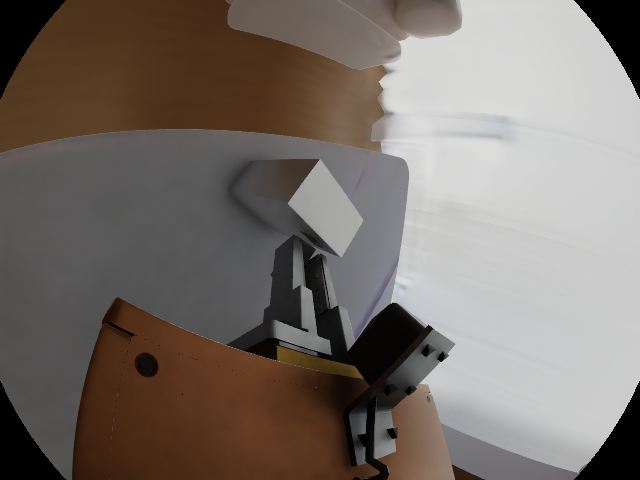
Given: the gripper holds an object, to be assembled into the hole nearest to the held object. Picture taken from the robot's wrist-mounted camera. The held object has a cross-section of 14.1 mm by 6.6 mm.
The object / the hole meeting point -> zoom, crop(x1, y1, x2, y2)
crop(250, 170, 350, 270)
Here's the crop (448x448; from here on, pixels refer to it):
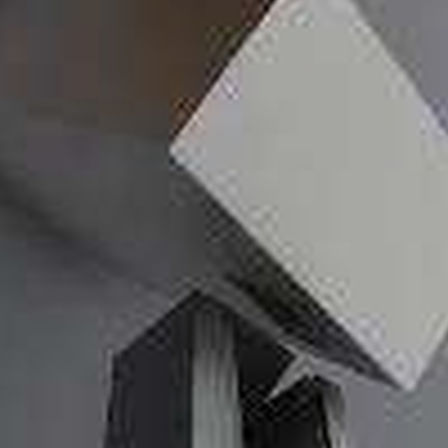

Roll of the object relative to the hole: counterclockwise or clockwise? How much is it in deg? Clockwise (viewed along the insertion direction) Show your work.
Across its leading end, its midline runs from (220, 301) to (292, 351)
Matched to the hole, that would run from (224, 304) to (287, 349)
So it's rolled about 9° counterclockwise
=> 9° counterclockwise

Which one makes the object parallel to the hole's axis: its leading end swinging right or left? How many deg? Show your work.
Leading end at (257, 327)
10 mm back along its center line: (215, 389)
If it were straight, that would be at (216, 389)
The difference has a component of 1.9 px left
At about 7.52 px/mm, that's 1.9 / 7.52 = 0.3 mm
Its tail end leans asin(0.3 / 10) = 2° that way, so its leading end points right
=> 2° left

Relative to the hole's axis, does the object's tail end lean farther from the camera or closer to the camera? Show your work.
If it were straight, the object would be seen about 80° from end-on
It's seen about 89° from end-on
Its tail end leans 89 - 80 = 9° farther from the camera, so its leading end points closer to the camera
=> Farther

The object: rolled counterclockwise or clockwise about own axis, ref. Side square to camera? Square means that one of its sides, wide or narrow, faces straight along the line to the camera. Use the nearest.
Clockwise

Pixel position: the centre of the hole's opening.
(281, 314)

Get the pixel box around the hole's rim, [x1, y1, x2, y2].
[223, 273, 330, 350]

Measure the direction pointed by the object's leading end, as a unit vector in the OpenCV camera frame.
[0.56, -0.83, 0.06]

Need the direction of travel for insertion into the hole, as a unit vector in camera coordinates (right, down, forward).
[0.52, -0.82, 0.22]

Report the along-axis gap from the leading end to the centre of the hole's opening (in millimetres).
3.7

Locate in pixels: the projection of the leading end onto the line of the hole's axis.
(266, 336)

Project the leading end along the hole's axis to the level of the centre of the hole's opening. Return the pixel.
(271, 304)
